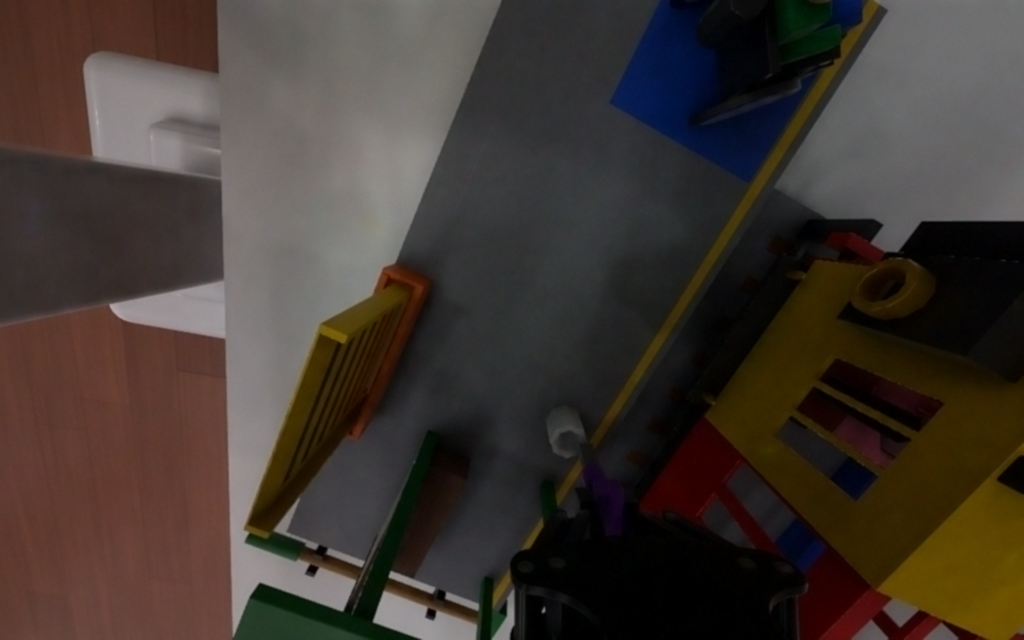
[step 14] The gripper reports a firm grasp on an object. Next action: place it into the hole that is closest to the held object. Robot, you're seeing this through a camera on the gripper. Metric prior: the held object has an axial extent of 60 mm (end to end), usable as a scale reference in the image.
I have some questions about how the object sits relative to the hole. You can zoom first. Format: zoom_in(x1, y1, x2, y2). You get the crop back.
zoom_in(530, 400, 630, 500)
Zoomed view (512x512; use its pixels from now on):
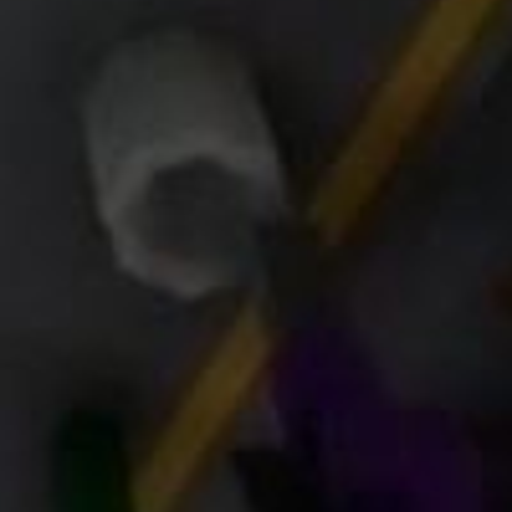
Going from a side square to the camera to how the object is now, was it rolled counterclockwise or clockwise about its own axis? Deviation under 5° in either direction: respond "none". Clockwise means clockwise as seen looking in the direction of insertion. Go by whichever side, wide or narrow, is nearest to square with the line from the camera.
Clockwise
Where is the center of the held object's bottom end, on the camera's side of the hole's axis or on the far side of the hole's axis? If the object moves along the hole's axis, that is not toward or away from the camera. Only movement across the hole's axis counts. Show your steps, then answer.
Leading end at (279, 237), hole at (198, 214)
Gap along the axis ≈ 1.8 mm
Pushed straight in, it lands at (276, 229)
Its miss has a component of 33.5 px away from the camera
Scale that way ≈ 7.23 px/mm
Offset = 33.5 / 7.23 = 4.6 mm
Answer: Far side
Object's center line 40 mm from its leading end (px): (355, 483)
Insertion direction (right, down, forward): [0.00, -0.26, 0.96]
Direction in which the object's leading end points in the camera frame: [0.01, -0.26, 0.96]
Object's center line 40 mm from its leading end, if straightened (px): (357, 483)
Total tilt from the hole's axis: 0°
